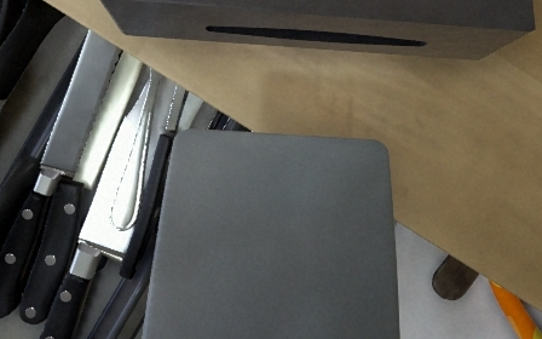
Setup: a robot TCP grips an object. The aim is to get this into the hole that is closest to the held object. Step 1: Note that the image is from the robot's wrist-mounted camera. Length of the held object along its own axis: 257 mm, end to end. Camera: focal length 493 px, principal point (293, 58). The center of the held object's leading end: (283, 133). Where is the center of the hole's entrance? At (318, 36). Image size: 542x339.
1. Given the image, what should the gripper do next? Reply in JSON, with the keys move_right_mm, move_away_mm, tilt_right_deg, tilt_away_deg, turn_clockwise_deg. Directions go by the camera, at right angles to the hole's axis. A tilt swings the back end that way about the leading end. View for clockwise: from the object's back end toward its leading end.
{"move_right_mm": 8.3, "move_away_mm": 2.0, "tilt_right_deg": 0, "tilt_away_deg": 4, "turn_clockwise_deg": 0}
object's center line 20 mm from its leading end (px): (280, 216)
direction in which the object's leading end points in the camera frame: [0.03, -0.94, 0.34]
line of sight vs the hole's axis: 72°
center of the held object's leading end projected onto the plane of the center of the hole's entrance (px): (287, 33)
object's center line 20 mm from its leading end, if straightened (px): (279, 216)
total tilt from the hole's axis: 4°
